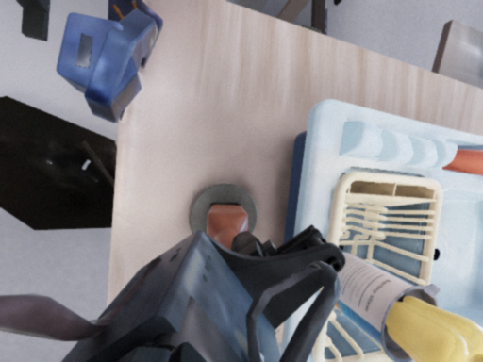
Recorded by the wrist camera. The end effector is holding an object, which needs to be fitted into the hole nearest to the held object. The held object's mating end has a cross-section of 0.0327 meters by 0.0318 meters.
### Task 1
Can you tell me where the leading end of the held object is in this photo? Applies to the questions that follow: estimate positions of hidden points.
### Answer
(226, 219)
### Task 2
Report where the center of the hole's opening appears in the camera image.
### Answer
(224, 217)
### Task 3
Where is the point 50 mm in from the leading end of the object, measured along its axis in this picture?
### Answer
(227, 236)
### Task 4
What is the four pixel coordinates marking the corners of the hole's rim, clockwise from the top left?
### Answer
(210, 201), (241, 202), (239, 232), (208, 233)
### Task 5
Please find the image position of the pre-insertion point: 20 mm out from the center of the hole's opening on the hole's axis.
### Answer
(229, 222)
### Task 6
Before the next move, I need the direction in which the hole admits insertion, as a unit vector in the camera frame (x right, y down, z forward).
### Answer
[-0.31, -0.06, 0.95]
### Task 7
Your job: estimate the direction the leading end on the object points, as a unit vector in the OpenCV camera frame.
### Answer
[-0.08, -0.11, 0.99]
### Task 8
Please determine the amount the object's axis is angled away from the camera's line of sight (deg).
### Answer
16 deg
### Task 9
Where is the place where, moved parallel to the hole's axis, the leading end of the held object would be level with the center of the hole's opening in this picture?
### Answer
(224, 218)
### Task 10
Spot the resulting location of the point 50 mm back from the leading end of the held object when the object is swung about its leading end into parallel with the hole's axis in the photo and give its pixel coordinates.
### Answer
(241, 233)
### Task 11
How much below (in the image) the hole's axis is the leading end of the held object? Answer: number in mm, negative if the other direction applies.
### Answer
0
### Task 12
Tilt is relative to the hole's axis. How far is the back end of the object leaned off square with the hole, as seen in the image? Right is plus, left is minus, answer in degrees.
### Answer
-13°
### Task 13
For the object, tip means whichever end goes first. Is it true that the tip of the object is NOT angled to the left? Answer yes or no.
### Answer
yes
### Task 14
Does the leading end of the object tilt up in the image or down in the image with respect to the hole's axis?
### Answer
Up
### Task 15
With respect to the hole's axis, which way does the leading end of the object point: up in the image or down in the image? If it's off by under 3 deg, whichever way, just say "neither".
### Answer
neither
